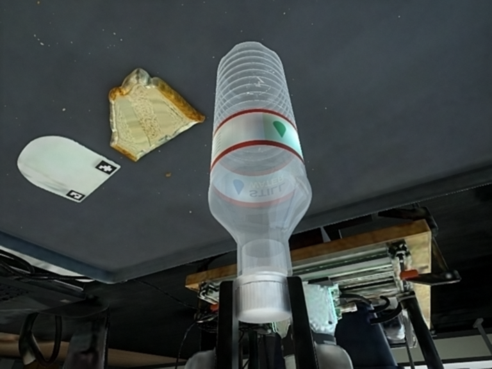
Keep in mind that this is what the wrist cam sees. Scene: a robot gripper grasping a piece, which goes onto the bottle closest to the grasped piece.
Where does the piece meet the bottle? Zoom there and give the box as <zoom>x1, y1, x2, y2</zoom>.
<zoom>210, 240, 310, 340</zoom>
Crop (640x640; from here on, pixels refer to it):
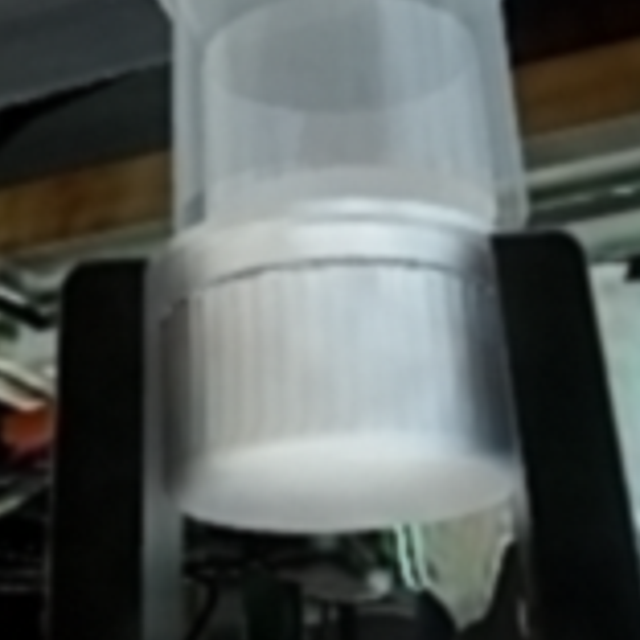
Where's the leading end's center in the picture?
[328, 258]
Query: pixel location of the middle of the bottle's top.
[350, 222]
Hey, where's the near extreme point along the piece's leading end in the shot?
[323, 192]
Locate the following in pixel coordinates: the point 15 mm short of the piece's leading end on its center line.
[343, 474]
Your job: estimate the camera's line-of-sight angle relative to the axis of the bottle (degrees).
70 degrees
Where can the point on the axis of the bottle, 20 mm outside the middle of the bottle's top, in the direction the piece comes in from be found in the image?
[371, 510]
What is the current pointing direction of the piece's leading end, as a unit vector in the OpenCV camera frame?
[-0.03, -0.79, 0.61]
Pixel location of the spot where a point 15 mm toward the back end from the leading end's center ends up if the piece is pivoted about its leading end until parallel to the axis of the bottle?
[342, 473]
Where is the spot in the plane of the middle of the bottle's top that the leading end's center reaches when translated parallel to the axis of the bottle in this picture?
[326, 224]
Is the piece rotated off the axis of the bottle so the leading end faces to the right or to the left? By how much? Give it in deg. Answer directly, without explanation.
0 degrees
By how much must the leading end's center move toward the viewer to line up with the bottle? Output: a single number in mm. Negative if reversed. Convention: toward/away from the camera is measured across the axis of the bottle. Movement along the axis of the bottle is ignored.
0.1
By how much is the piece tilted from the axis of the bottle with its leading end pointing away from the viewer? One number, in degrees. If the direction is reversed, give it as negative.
-1
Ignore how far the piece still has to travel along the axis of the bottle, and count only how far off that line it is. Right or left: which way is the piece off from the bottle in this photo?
It's off to the left.
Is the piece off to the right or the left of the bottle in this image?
The left
